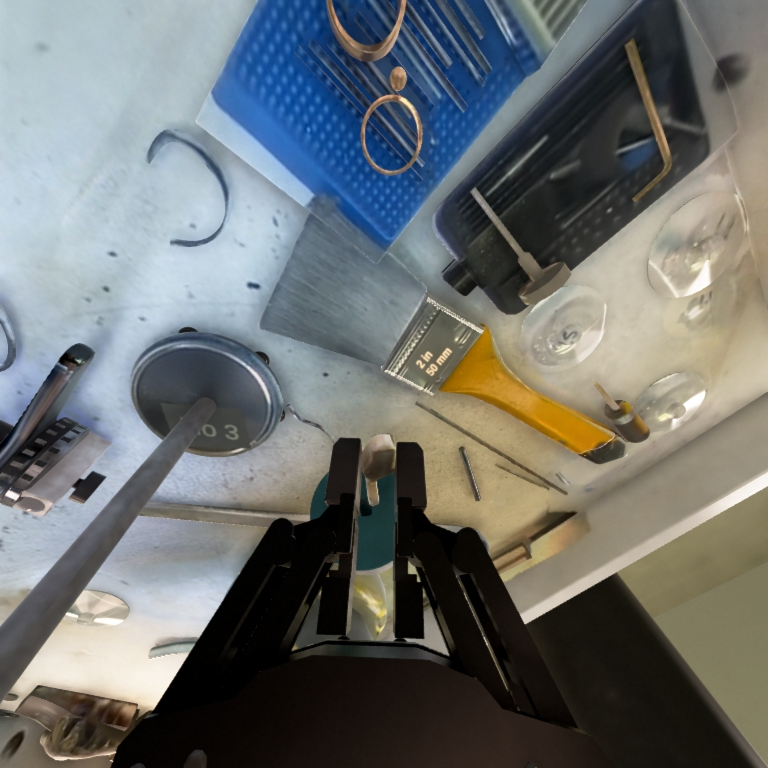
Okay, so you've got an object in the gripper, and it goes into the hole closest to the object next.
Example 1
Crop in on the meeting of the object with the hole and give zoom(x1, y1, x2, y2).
zoom(330, 450, 430, 550)
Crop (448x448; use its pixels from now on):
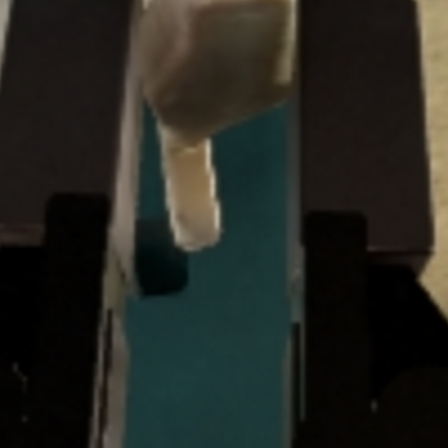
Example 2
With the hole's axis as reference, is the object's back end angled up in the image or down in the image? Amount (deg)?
0.8° down
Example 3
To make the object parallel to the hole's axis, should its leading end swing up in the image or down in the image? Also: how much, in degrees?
0.8° down
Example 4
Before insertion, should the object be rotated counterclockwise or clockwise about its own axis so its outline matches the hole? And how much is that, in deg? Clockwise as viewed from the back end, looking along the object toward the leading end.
6.2° clockwise
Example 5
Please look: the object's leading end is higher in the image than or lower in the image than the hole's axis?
Higher
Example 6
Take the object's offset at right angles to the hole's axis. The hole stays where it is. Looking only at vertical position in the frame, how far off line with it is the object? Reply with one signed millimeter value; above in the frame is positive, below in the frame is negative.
+2.6 mm
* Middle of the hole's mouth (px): (153, 256)
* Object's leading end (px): (195, 222)
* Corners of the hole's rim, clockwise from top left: (117, 222), (182, 214), (189, 291), (122, 300)
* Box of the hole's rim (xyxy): [117, 214, 189, 300]
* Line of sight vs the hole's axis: 13.0°
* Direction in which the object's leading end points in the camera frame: [0.00, 0.56, 0.83]
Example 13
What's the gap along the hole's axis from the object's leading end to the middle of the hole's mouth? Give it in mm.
Unclear when looking along the axis: about 0 to 11 mm. A look from the side would settle it.
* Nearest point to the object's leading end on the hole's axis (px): (150, 248)
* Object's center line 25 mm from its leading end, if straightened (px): (186, 151)
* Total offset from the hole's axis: 5.2 mm
